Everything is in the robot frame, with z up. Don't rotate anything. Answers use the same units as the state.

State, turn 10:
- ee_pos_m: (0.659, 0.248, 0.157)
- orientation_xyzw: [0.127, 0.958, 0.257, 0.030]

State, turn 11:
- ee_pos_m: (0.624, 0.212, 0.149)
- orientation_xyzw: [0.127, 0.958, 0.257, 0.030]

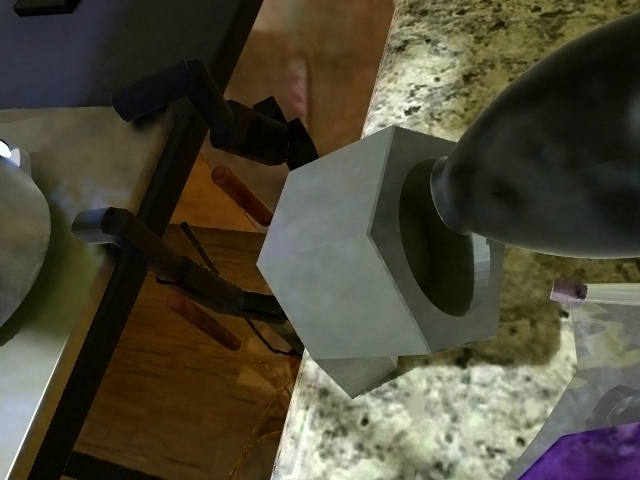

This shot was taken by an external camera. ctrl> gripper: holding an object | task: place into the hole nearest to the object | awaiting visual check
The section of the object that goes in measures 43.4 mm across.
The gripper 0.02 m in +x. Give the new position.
(0.644, 0.212, 0.149)
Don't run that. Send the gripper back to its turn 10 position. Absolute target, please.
(0.659, 0.248, 0.157)
